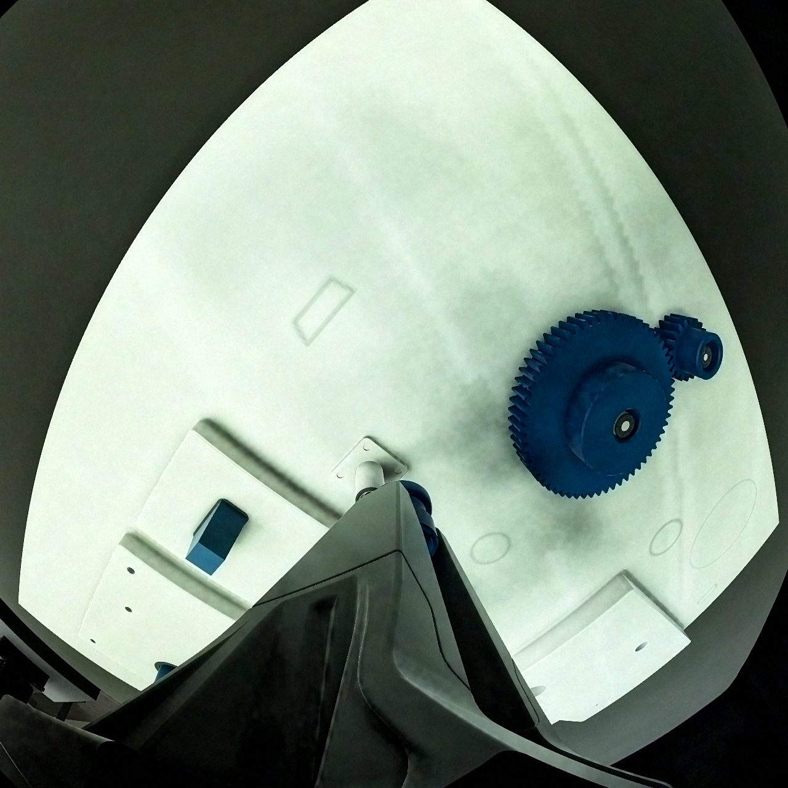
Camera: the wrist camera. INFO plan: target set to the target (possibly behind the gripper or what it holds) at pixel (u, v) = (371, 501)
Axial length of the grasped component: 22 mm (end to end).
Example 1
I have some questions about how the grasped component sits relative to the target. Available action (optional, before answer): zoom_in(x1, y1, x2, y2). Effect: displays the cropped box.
zoom_in(320, 430, 450, 560)
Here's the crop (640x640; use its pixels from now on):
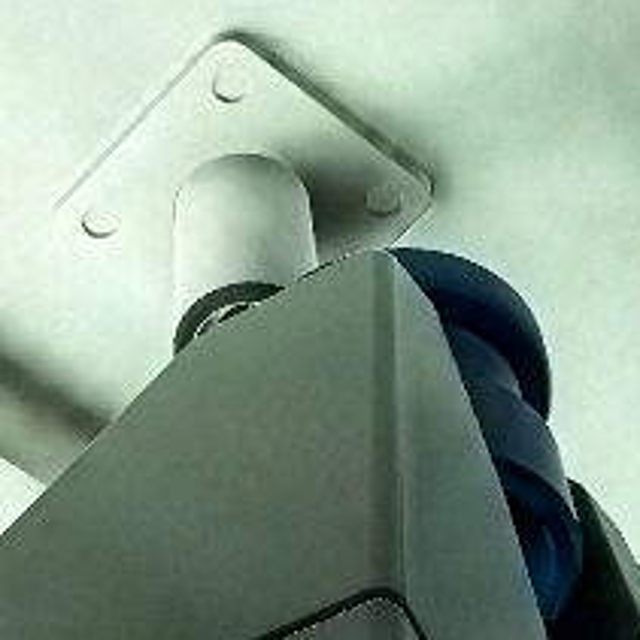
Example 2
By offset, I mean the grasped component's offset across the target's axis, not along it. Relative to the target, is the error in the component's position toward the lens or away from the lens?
Toward the lens
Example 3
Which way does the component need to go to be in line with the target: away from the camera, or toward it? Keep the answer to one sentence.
It needs to go away from the camera.
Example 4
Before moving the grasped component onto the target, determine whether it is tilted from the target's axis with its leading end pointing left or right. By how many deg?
1° right
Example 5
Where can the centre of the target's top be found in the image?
(251, 352)
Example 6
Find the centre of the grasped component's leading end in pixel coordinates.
(394, 367)
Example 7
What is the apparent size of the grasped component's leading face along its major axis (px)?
302
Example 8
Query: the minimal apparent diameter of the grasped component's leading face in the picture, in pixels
239
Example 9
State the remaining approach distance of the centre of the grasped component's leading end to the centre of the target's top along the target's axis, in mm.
10 mm
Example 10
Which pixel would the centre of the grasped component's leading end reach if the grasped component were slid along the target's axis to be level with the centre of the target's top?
(375, 267)
